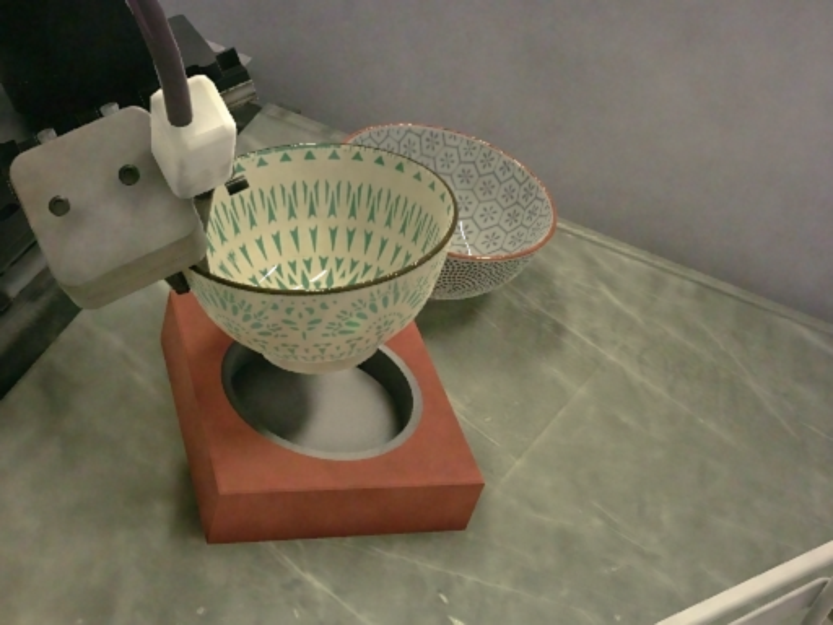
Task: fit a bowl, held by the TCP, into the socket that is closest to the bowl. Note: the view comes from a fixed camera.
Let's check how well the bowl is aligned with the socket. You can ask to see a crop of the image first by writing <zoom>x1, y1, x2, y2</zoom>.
<zoom>110, 160, 550, 600</zoom>
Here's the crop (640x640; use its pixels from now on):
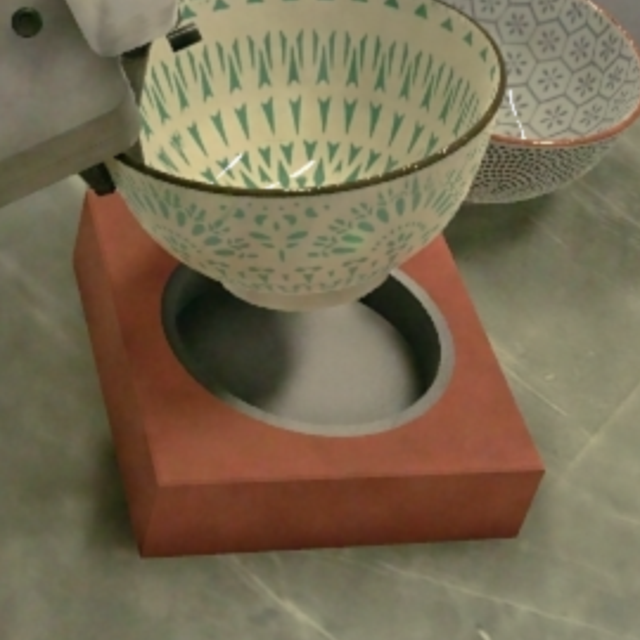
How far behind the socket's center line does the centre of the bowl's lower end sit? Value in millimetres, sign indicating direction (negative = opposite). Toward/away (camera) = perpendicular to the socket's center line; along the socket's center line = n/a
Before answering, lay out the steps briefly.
Lower end at [305, 257], socket at [309, 327]
Gap along the axis ≈ 20.9 mm
Pushed straight in, it lands at [290, 310]
Its miss has a component of 11.1 px away from the viewer
Scale that way ≈ 2.19 px/mm
Offset = 11.1 / 2.19 = 5.1 mm
=> 5.1
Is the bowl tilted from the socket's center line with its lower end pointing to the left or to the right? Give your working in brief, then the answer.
Lower end at [305, 257]
50 mm back along its center line: [295, 112]
If it were straight, that would be at [344, 122]
The difference has a component of 50.6 px to the left
At about 3.63 px/mm, that's 50.6 / 3.63 = 13.9 mm
Its top leans asin(13.9 / 50) = 16° that way, so its lower end points to the right
=> Right
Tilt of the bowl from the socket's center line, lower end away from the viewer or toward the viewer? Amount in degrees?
Toward, 1°
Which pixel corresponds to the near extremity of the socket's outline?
[283, 417]
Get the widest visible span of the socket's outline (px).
272 px
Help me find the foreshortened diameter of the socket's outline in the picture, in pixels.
177 px
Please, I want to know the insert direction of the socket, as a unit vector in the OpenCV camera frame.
[-0.26, 0.76, 0.60]
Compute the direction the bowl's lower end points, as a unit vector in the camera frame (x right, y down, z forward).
[0.01, 0.82, 0.57]
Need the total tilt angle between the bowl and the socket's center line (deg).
16°
